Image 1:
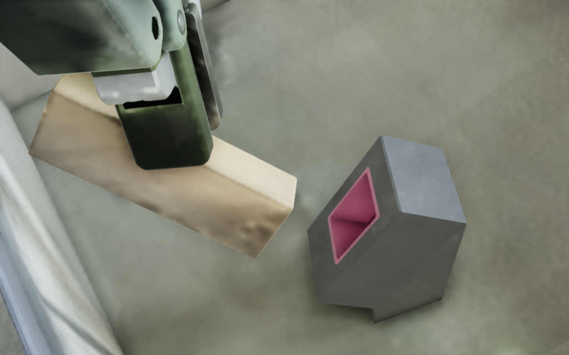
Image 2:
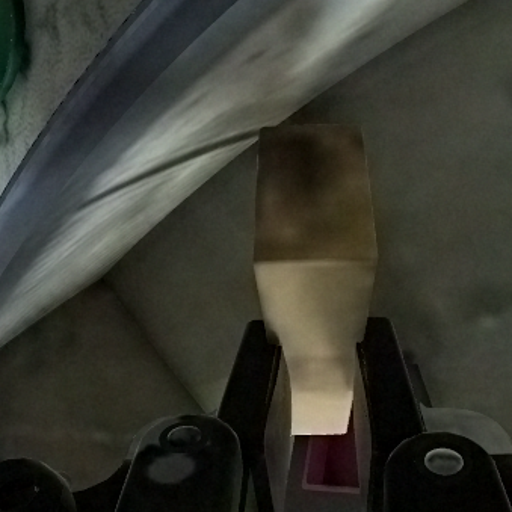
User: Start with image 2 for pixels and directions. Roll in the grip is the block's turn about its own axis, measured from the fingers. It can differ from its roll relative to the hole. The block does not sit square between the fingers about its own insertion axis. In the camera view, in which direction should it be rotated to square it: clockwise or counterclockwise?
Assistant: Clockwise
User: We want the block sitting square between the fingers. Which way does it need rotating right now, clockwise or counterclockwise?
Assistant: It needs rotating clockwise, by 2°.
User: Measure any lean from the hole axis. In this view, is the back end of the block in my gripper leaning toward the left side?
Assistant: No
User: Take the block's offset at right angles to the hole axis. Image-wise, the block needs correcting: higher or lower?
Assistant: Lower
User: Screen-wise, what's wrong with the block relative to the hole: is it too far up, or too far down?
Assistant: It's too far up on the screen.
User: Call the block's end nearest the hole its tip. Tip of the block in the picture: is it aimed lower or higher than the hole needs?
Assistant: higher
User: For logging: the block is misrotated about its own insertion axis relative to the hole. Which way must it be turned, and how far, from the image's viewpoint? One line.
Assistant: clockwise 9 degrees
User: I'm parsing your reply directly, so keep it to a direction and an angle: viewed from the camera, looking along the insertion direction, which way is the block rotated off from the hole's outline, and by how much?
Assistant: counterclockwise 9°
